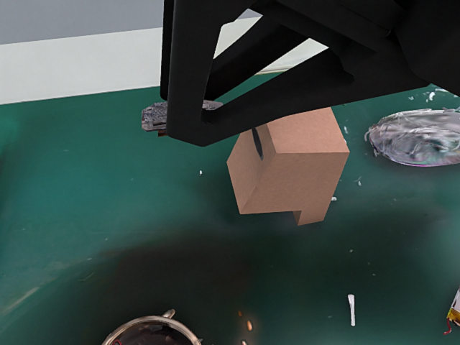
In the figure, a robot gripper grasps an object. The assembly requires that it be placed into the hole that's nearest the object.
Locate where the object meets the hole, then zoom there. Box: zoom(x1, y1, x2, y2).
zoom(90, 0, 330, 240)
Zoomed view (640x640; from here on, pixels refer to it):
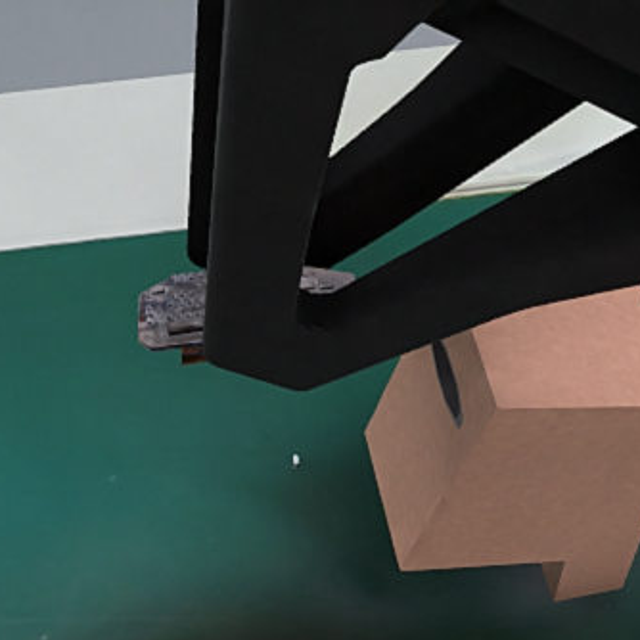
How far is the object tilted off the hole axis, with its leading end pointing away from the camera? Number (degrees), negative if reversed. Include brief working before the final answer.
If it were straight, the object would be seen about 70° from end-on
It's seen about 79° from end-on
Its rear end leans 79 - 70 = 9° away from the camera, so its leading end points towards the camera
Answer: -9
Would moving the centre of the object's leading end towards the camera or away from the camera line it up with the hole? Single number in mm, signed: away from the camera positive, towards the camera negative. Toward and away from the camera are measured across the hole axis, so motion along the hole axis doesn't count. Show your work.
Leading end at [358, 287], hole at [444, 373]
Gap along the axis ≈ 15.8 mm
Pushed straight in, it lands at [470, 290]
Its miss has a component of 24.4 px towards the camera
Scale that way ≈ 3.06 px/mm
Offset = 24.4 / 3.06 = 8.0 mm
Answer: 8.0
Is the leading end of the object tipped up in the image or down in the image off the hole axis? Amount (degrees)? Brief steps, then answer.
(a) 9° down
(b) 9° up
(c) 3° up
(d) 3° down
Leading end at [358, 287]
20 mm back along its center line: [202, 310]
If it were straight, that would be at [203, 284]
The difference has a component of 25.0 px down in the image
At about 8.17 px/mm, that's 25.0 / 8.17 = 3.1 mm
Its rear end leans asin(3.1 / 20) = 9° that way, so its leading end points up in the image
Answer: b
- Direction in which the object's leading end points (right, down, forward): [0.97, -0.16, 0.18]
